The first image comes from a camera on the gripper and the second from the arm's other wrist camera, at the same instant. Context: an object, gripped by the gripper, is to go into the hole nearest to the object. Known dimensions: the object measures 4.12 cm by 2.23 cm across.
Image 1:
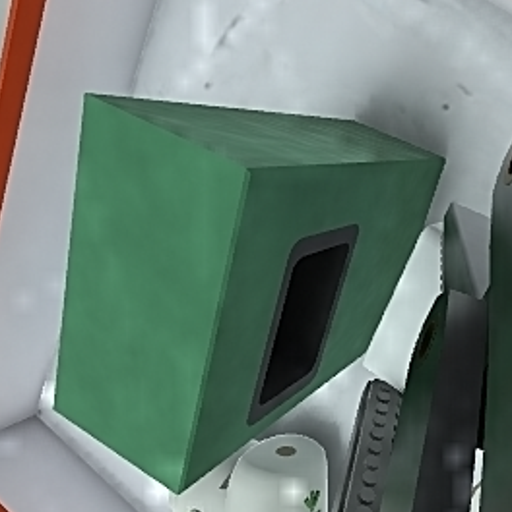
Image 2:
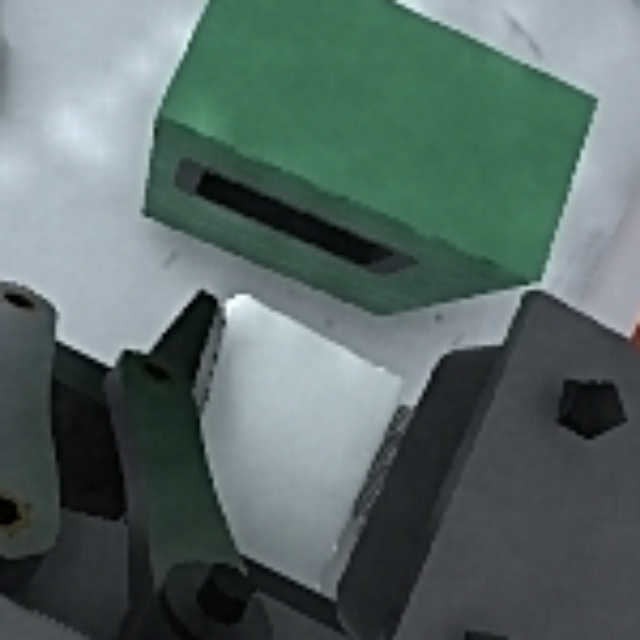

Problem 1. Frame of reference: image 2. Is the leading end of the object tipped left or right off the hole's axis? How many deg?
Right, 5.2 degrees

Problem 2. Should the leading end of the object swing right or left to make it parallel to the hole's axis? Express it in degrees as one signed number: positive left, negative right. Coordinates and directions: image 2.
5.2

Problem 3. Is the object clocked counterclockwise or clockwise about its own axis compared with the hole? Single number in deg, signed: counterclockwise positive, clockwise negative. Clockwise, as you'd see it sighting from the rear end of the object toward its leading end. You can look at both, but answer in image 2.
-1.2

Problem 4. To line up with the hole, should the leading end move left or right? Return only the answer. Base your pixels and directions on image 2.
Left

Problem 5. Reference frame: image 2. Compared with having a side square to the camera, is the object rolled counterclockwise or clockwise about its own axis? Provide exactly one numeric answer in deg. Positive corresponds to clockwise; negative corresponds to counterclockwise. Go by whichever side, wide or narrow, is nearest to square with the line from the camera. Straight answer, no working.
11.7

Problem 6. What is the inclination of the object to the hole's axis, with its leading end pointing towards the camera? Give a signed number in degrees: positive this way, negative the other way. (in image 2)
-2.5

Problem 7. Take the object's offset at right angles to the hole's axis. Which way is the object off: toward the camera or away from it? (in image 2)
Away from the camera, 13.3 mm.

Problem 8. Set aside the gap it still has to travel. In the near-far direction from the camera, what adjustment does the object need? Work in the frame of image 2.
Move it nearer the camera.
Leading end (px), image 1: (409, 289)
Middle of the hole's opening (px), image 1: (305, 322)
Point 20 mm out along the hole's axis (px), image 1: (371, 357)
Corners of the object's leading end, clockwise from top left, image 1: (423, 224), (458, 215), (398, 338), (357, 367)
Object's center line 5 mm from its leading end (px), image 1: (425, 299)
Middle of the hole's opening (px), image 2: (290, 221)
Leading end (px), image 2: (314, 340)
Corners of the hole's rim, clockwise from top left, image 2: (204, 169), (396, 253), (364, 267), (194, 193)
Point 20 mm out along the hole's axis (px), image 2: (255, 309)
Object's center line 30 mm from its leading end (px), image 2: (252, 467)
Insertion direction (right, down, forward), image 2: [0.36, -0.90, 0.25]
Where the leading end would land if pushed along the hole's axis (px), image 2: (345, 258)
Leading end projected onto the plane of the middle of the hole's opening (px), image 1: (345, 257)
